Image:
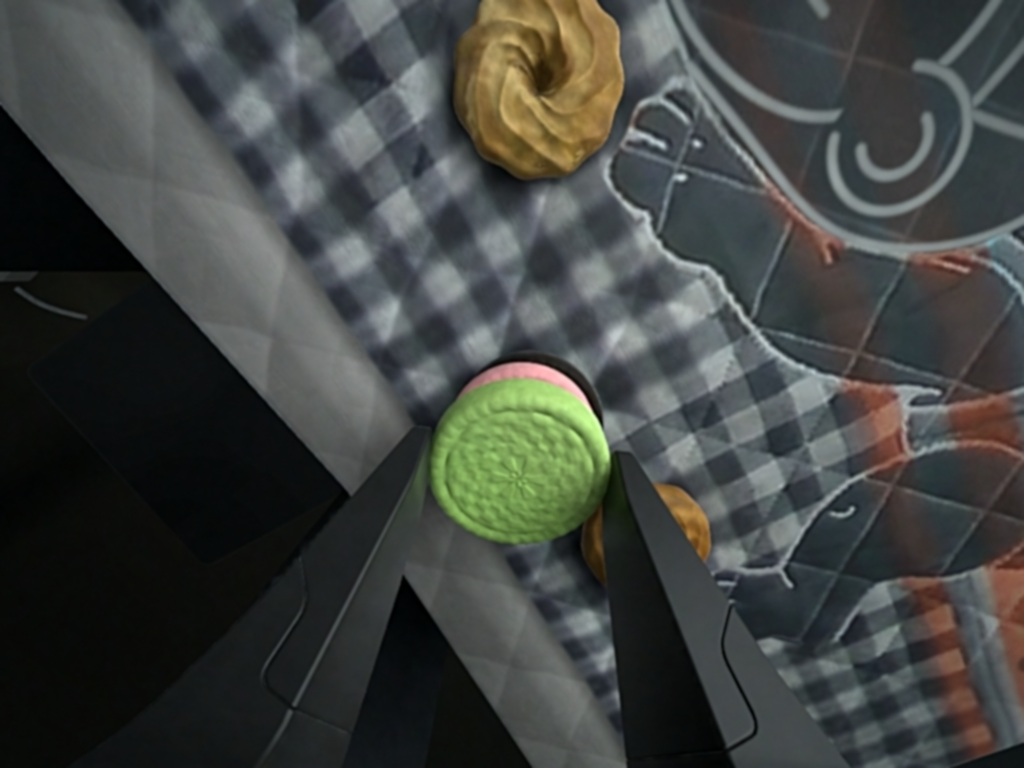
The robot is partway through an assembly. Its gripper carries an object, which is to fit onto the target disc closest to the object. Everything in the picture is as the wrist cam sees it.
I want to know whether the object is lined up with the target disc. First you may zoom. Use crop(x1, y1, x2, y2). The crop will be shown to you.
crop(370, 280, 650, 560)
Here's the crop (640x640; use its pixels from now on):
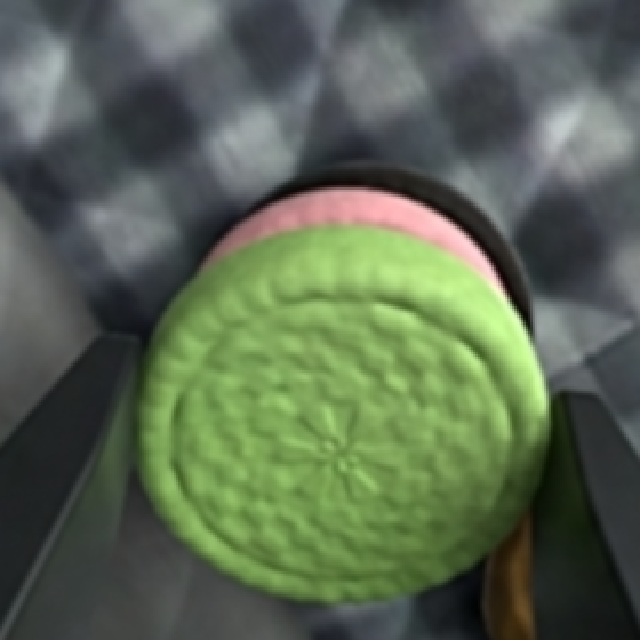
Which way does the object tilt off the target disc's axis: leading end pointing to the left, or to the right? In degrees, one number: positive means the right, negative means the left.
0
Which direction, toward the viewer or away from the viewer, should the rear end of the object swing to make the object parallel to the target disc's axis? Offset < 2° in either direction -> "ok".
Toward
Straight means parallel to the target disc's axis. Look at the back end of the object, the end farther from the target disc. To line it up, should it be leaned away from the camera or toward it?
Toward it
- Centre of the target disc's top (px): (345, 381)
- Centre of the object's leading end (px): (339, 396)
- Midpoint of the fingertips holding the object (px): (322, 388)
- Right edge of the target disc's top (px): (520, 382)
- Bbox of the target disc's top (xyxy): [173, 214, 518, 532]
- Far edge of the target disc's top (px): (344, 533)
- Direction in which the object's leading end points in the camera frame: [0.02, -0.40, 0.91]
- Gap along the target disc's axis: 3.4 mm
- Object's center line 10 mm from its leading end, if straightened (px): (339, 441)
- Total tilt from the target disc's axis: 8°
